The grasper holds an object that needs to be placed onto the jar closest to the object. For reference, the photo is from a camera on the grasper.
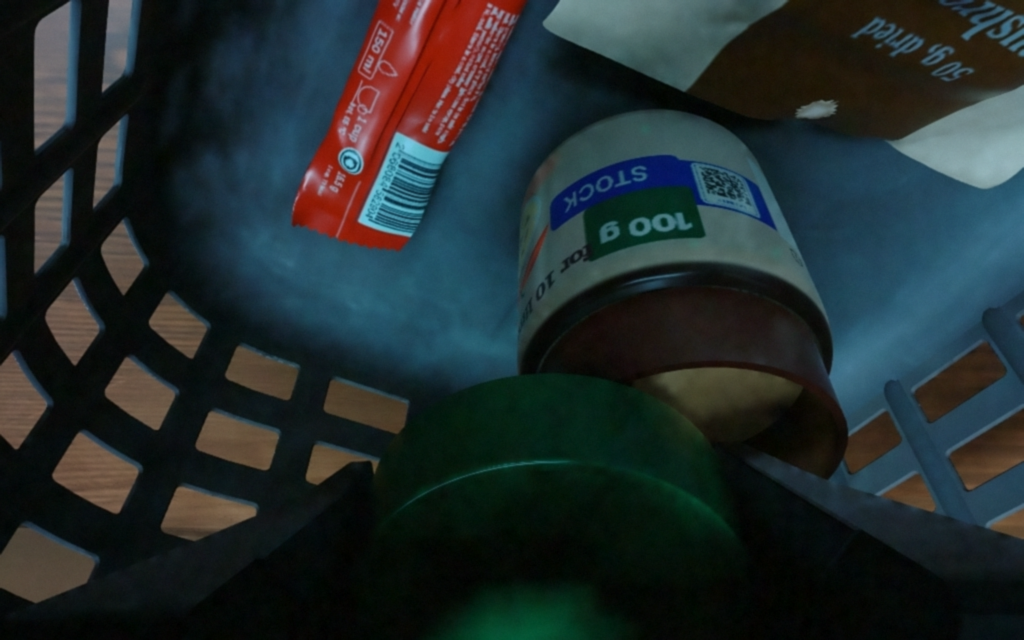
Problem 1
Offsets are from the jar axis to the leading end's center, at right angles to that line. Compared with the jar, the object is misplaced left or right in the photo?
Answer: Left
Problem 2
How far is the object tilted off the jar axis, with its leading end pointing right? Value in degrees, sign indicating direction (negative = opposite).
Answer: -1
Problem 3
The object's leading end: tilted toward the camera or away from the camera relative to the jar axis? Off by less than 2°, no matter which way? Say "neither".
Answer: Away
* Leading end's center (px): (548, 518)
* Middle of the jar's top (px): (688, 462)
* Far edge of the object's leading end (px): (570, 630)
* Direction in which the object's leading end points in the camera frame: [0.02, -0.52, 0.86]
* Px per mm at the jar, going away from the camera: 2.9
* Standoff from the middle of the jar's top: 10.4 mm
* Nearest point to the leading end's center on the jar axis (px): (698, 509)
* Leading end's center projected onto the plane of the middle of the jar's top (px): (546, 471)
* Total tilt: 14°
